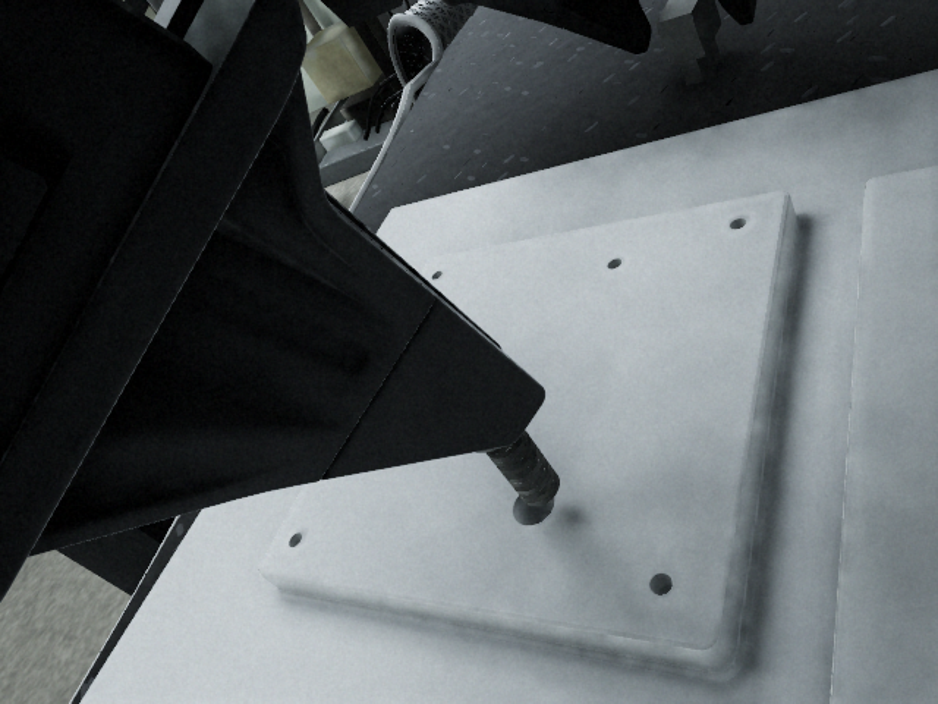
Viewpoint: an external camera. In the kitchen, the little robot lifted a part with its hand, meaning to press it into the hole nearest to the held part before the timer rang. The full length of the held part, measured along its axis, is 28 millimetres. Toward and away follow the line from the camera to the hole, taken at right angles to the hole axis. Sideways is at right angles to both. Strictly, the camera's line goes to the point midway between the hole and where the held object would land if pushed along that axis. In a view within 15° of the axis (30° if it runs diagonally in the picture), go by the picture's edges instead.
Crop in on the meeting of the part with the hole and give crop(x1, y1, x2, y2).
crop(480, 420, 640, 580)
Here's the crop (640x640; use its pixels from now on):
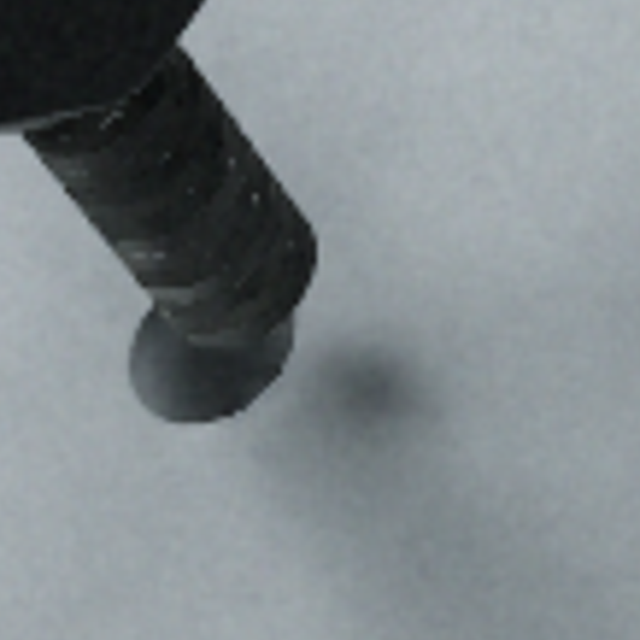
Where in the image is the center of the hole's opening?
(211, 341)
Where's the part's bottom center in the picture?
(243, 277)
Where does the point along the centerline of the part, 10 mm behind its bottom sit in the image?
(151, 155)
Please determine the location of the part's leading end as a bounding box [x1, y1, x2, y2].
[165, 205, 322, 351]
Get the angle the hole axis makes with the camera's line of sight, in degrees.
42.2°
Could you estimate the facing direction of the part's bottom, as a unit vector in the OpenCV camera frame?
[0.48, 0.66, 0.58]
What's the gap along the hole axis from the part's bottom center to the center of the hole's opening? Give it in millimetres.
5 mm
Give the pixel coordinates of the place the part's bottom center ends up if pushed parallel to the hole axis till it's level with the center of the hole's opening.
(291, 339)
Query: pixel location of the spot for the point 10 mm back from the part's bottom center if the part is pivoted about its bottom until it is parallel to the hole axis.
(148, 157)
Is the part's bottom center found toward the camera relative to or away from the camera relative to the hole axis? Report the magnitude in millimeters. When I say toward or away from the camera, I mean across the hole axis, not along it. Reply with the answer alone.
Toward, 3 mm
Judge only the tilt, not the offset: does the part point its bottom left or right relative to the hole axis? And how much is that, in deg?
Left, 0.8°
